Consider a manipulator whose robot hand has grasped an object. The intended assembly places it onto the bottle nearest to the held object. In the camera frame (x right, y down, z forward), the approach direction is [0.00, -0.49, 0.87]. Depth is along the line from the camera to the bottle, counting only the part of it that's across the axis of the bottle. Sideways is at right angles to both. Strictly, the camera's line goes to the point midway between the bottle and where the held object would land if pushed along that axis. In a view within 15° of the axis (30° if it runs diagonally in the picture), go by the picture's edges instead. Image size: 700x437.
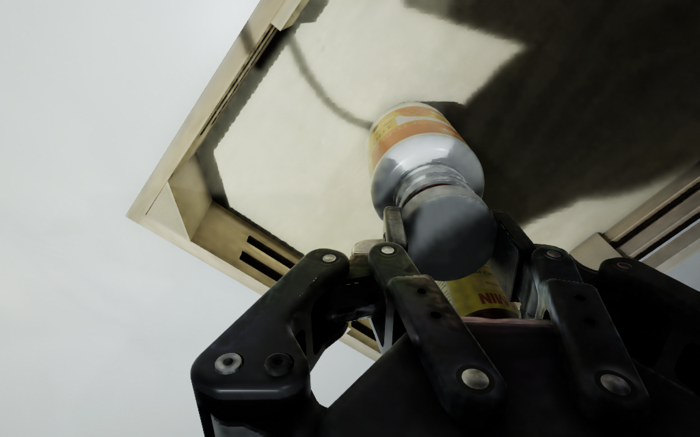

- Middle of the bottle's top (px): (438, 216)
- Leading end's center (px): (443, 228)
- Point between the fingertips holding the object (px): (441, 229)
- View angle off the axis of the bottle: 31°
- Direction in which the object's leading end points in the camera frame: [0.02, -0.44, 0.90]
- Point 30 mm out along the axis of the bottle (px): (453, 254)

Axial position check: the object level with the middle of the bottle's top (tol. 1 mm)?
No
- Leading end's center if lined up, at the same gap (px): (442, 225)

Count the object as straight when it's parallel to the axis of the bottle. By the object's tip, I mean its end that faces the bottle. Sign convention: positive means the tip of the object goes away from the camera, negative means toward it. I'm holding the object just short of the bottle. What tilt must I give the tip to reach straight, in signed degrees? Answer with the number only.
-3

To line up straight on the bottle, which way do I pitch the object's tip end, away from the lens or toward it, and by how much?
Toward the lens, 3°
